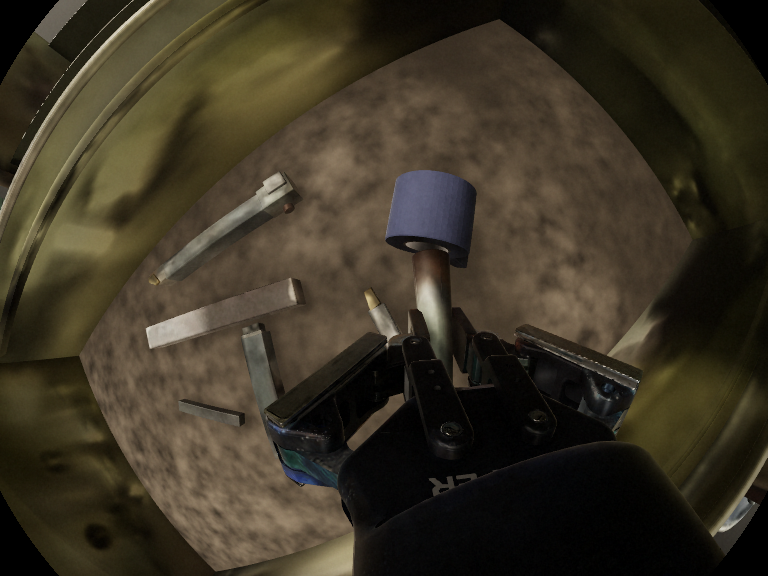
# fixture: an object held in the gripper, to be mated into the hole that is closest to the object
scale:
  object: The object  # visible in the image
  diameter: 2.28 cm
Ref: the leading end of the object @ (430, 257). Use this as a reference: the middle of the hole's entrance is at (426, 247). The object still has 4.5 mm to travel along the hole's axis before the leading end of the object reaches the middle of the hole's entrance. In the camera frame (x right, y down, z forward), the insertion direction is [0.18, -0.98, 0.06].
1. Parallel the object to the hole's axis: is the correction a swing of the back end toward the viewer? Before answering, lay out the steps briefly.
If it were straight, the object would be seen about 79° from end-on
It's seen about 66° from end-on
Its back end leans 79 - 66 = 13° toward the viewer, so its leading end points away from the viewer
=> No
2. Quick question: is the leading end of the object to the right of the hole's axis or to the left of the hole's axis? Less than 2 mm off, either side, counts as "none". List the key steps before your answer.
Leading end at (430, 257), hole at (426, 247)
Gap along the axis ≈ 4.5 mm
Pushed straight in, it lands at (431, 249)
Its miss has a component of 4.9 px to the right
Scale that way ≈ 1.69 px/mm
Offset = 4.9 / 1.69 = 2.9 mm
=> Right
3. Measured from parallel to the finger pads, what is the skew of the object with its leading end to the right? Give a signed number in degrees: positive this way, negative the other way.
1
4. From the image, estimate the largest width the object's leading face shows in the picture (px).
38 px
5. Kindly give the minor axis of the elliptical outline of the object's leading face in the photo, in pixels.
16 px
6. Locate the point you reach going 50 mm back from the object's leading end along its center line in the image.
(436, 341)
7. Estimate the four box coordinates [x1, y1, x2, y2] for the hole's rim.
[405, 241, 448, 253]
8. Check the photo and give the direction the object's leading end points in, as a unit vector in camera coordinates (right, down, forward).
[-0.02, -0.95, 0.32]
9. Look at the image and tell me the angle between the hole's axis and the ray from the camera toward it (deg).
78 degrees
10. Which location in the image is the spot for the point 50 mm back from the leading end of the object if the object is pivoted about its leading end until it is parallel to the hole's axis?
(415, 340)
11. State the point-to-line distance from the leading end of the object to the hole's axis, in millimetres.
4.0 mm
